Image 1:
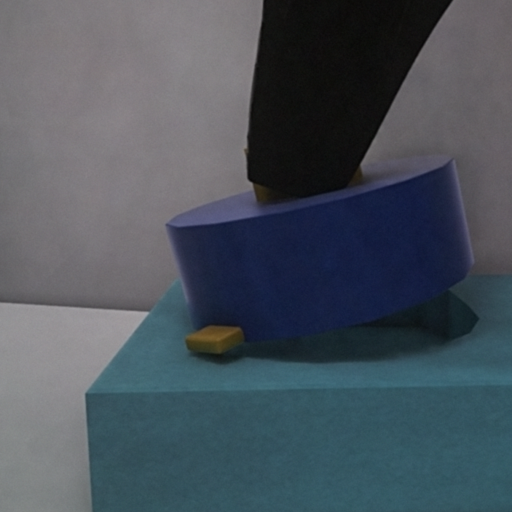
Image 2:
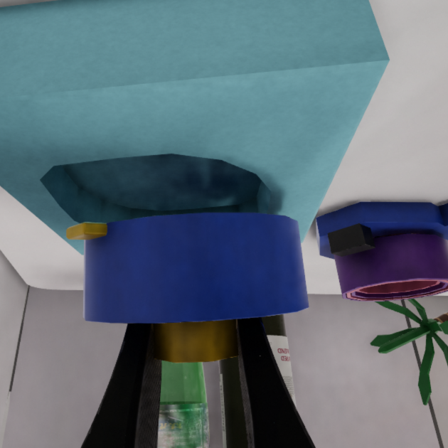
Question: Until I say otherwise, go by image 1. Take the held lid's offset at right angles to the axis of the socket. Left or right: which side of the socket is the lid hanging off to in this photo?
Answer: left

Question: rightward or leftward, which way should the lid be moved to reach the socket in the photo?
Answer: rightward

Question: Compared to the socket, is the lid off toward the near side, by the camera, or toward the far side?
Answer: Toward the near side, 8.2 mm.

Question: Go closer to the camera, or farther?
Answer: Farther.

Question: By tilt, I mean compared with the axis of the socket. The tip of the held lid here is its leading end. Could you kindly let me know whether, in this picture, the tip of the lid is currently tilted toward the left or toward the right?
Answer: The tip is tilted toward the right.
